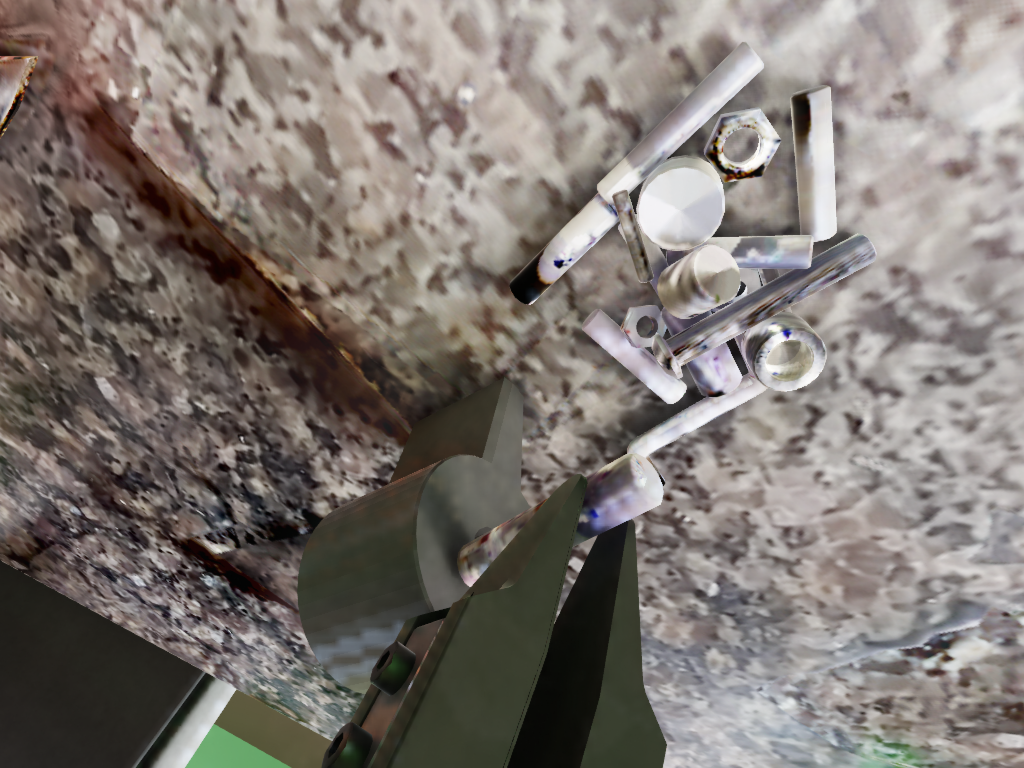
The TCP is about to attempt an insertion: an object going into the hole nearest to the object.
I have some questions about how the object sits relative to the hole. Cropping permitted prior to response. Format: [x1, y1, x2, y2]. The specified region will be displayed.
[380, 470, 570, 660]
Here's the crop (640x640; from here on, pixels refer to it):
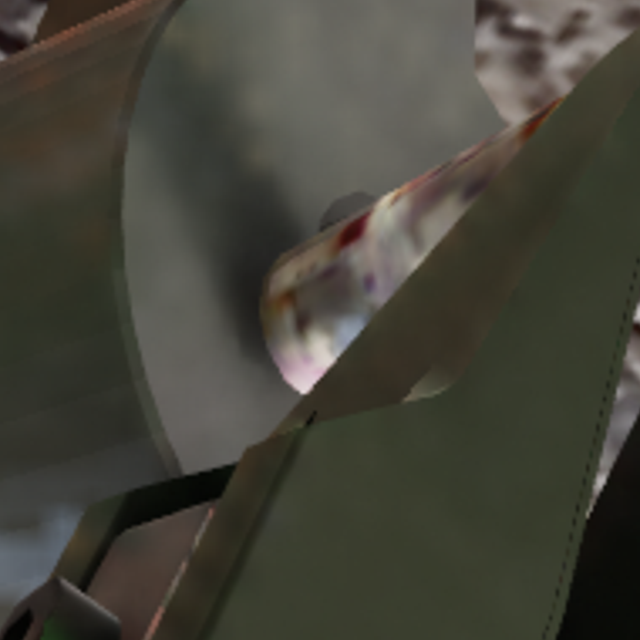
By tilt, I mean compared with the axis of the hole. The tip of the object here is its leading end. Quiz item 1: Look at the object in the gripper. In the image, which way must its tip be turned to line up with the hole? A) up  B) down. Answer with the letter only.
A
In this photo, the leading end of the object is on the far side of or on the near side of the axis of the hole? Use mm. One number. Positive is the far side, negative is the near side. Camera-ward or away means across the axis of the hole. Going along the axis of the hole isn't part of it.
-9.6
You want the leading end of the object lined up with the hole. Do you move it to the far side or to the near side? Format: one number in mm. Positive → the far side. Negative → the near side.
9.6
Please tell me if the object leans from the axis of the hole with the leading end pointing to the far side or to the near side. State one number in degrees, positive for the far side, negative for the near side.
6
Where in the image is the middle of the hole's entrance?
[375, 282]
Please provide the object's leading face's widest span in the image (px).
164
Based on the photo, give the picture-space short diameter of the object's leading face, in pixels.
111
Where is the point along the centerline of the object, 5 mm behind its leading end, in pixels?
[368, 302]
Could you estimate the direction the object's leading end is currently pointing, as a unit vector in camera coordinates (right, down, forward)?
[-0.69, 0.51, 0.52]
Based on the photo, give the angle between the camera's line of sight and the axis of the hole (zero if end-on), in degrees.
53
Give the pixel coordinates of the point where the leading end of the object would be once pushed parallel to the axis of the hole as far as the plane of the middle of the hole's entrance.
[294, 336]
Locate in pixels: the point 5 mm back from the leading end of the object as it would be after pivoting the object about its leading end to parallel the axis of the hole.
[376, 310]
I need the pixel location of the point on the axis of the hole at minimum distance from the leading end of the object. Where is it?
[394, 276]
